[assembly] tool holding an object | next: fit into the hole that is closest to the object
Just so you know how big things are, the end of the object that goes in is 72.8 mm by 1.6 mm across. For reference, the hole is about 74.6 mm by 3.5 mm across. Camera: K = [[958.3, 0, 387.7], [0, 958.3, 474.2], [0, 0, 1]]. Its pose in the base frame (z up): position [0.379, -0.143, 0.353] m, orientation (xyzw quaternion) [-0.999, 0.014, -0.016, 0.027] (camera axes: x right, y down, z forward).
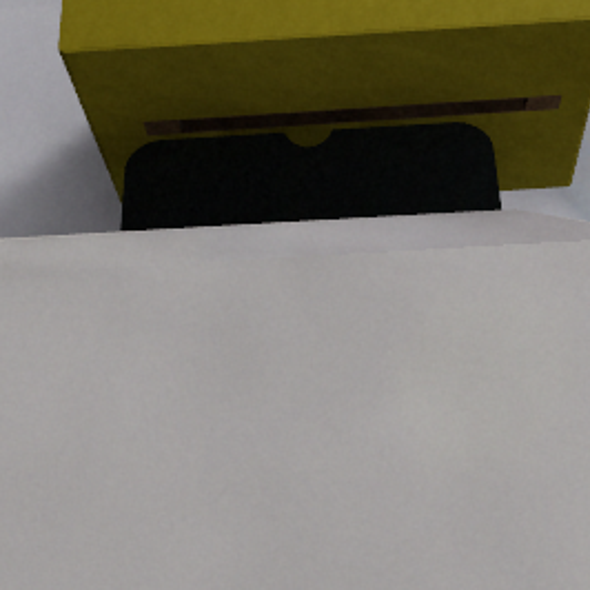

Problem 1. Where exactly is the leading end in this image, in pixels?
(308, 133)

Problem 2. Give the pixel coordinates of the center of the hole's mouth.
(353, 115)

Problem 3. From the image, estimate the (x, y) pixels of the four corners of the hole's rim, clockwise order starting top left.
(177, 120), (527, 98), (525, 110), (181, 132)

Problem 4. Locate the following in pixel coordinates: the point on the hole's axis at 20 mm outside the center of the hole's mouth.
(359, 190)

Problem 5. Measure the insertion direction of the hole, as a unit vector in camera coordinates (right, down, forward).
[-0.07, -0.92, 0.39]

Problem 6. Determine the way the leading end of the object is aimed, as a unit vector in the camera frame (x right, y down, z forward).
[-0.06, -0.91, 0.41]

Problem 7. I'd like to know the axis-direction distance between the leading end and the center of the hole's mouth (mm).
13

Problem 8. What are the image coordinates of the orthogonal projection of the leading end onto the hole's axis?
(357, 161)

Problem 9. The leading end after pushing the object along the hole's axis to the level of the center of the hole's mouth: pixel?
(306, 85)

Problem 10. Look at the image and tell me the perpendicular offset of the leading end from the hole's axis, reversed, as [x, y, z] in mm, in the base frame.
[9.7, -2.7, -8.4]

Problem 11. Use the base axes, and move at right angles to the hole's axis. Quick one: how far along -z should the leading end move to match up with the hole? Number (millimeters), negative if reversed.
8

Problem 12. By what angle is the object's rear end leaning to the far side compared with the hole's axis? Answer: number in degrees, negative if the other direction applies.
-1

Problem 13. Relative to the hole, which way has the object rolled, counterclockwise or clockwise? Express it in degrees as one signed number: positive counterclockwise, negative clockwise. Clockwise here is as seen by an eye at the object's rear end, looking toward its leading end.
1

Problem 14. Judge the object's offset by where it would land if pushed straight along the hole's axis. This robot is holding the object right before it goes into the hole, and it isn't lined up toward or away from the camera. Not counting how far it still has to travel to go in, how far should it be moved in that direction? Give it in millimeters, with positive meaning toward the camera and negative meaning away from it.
-9 mm

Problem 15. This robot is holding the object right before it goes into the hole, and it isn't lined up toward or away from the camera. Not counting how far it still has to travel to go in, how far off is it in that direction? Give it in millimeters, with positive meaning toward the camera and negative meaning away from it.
+9 mm

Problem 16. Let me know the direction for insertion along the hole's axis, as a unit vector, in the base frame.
[-0.04, 0.94, -0.34]
